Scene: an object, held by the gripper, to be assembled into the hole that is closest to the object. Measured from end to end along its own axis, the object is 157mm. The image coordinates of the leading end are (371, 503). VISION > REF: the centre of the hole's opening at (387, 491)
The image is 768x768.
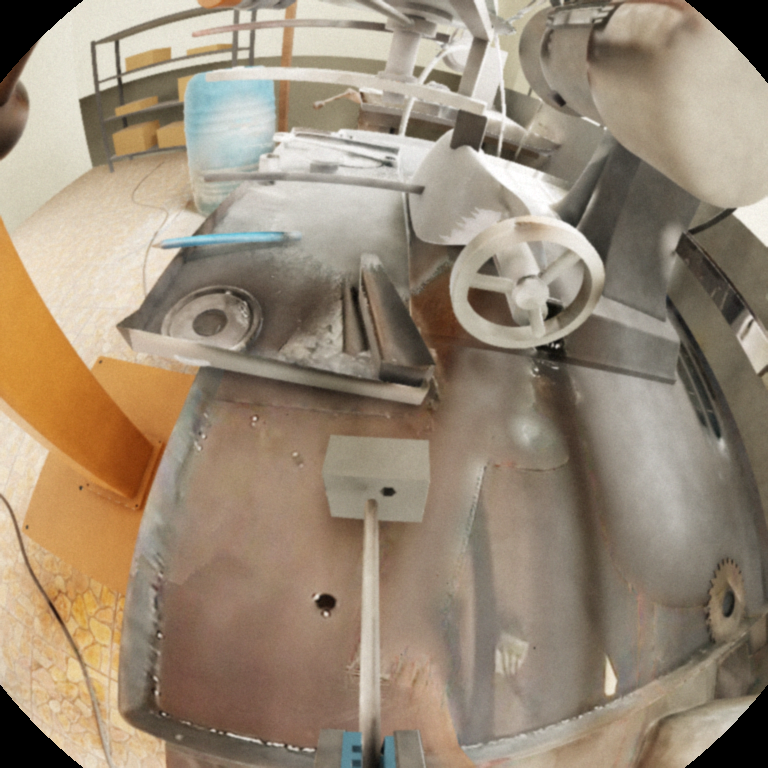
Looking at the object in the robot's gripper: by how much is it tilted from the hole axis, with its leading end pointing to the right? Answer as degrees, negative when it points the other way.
-4

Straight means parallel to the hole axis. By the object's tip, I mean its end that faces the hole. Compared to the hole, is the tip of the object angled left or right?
Left.

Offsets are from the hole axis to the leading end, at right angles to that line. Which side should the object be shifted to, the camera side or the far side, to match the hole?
The far side, 3.2 mm.

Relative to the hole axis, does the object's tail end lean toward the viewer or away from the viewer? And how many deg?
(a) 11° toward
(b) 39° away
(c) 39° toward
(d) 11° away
a

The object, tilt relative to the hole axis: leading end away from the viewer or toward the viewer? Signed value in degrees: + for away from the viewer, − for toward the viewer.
11

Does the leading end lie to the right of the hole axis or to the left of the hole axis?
Left
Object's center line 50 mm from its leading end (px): (370, 614)
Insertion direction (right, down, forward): [0.07, -0.61, 0.79]
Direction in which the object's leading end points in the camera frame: [-0.02, -0.45, 0.89]
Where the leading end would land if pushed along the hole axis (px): (373, 486)
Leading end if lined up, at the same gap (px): (386, 508)
